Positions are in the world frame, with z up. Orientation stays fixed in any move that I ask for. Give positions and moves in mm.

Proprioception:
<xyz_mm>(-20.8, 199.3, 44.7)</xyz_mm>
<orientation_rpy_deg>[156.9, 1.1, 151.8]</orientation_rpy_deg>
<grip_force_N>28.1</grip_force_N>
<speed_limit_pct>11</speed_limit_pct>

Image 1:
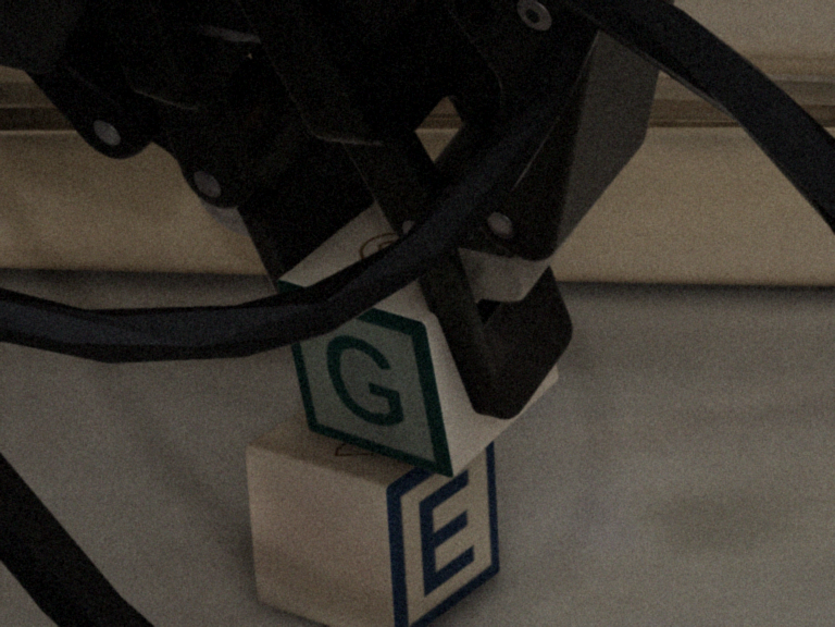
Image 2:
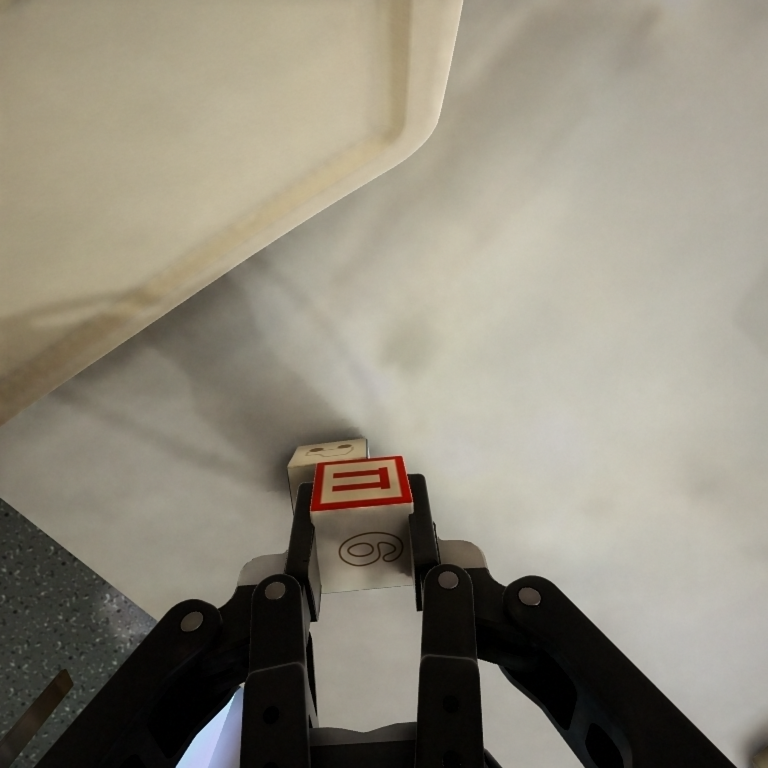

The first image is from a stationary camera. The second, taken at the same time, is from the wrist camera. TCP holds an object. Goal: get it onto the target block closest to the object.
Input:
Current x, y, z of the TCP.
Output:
(-20.8, 199.3, 44.7)

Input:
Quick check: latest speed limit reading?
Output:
11%

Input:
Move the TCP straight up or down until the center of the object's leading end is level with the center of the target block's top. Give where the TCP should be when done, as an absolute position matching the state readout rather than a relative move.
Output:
(-20.8, 199.3, 38.7)

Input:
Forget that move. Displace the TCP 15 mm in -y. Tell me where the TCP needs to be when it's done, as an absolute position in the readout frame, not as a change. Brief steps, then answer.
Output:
Now at (-20.8, 199.3, 44.7)
Move by (0.0, -15.0, 0.0)
x: -20.8 + 0.0 = -20.8
y: 199.3 - 15.0 = 184.3
z: 44.7 + 0.0 = 44.7
Final answer: (-20.8, 184.3, 44.7)
